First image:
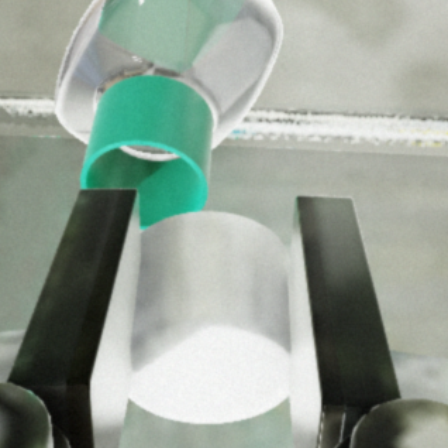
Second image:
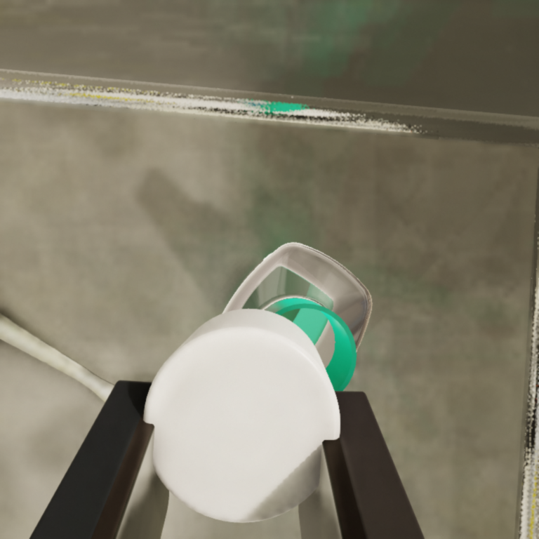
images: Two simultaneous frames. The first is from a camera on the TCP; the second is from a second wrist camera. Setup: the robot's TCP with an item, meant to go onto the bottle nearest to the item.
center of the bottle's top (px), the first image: (143, 187)
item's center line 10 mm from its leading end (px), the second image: (245, 404)
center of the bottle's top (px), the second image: (304, 356)
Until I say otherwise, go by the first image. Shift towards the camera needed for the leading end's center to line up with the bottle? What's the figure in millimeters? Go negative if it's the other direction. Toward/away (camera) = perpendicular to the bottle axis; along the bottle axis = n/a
-2.8
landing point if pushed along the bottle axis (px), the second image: (247, 362)
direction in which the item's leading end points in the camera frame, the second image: [0.01, -0.03, 1.00]
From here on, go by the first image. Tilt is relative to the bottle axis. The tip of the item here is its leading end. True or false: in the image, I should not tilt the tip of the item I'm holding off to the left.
True
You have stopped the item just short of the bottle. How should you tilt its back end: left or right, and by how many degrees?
Left, 4°
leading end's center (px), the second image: (249, 383)
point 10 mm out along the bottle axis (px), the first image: (136, 236)
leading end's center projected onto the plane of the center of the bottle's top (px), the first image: (213, 183)
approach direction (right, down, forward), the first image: [0.08, -0.73, 0.68]
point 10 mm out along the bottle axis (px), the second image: (313, 367)
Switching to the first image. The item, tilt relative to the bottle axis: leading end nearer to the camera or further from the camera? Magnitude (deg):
2° further
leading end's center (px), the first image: (206, 267)
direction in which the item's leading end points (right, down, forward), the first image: [0.00, -0.71, 0.70]
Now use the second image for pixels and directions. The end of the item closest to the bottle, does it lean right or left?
It leans right.
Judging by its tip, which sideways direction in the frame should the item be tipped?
Left
